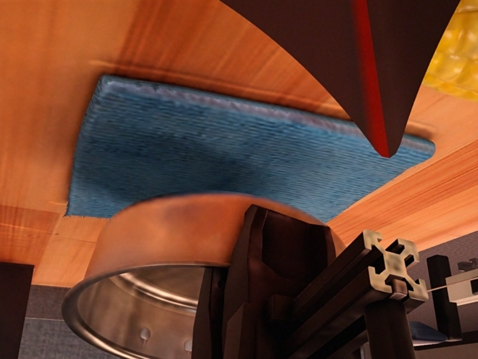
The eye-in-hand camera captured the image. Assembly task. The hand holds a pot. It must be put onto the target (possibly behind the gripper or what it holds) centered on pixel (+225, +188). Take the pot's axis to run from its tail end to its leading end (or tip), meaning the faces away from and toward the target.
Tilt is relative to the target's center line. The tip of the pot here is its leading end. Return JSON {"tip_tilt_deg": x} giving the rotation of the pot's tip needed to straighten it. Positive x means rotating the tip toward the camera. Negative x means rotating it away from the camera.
{"tip_tilt_deg": 12}
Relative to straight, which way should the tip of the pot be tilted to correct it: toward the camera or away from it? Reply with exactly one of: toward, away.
toward
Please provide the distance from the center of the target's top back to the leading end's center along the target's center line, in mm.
27
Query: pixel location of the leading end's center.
(224, 257)
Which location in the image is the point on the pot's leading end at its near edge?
(227, 186)
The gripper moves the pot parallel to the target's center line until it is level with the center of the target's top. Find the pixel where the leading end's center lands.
(225, 189)
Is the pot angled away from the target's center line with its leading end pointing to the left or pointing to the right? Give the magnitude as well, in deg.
5 degrees right
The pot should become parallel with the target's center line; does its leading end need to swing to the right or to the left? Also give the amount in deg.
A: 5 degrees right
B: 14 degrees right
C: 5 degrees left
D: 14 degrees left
C
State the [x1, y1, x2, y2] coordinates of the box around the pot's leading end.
[104, 186, 345, 305]
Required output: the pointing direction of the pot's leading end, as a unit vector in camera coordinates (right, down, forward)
[0.07, -0.79, 0.60]
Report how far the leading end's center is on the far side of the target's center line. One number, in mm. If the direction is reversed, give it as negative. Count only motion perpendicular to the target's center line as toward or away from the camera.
1
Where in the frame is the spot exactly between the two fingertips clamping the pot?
(270, 220)
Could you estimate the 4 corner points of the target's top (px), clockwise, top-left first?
(81, 79), (441, 151), (298, 243), (64, 215)
